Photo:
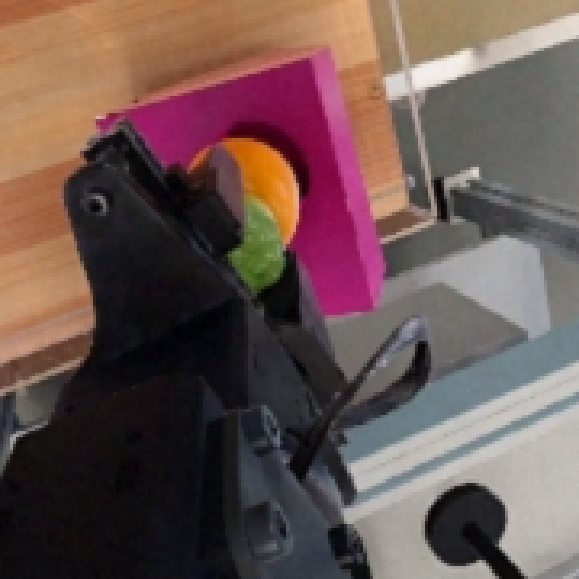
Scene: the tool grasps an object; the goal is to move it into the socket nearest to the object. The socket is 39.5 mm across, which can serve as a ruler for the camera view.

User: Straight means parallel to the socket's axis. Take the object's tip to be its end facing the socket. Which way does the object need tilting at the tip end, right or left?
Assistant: Right
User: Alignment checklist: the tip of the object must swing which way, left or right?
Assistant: right
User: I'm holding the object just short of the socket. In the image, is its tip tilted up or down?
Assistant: Up
